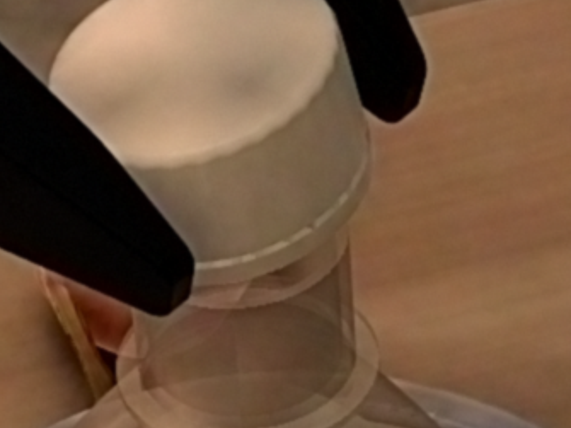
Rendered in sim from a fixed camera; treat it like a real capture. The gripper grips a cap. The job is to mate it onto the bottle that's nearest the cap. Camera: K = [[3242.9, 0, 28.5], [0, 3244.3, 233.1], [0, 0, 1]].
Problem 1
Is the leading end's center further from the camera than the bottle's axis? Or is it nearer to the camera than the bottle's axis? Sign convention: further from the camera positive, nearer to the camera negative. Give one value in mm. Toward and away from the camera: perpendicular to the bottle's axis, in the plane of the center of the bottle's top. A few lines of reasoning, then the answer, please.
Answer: Leading end at (231, 183), bottle at (236, 234)
Gap along the axis ≈ 4.3 mm
Pushed straight on, it lands at (234, 214)
Its miss has a component of 20.9 px further from the camera
Scale that way ≈ 5.67 px/mm
Offset = 20.9 / 5.67 = 3.7 mm
Answer: +3.7
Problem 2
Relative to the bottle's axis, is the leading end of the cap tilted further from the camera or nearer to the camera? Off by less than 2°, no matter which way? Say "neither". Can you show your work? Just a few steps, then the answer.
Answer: If it were straight, the cap would be seen about 52° from end-on
It's seen about 49° from end-on
Its top leans 52 - 49 = 3° nearer to the camera, so its leading end points further from the camera
Answer: further
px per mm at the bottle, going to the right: 9.1
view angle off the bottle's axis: 51°
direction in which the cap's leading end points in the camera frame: [0.28, 0.71, 0.65]
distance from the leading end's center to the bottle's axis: 3.7 mm
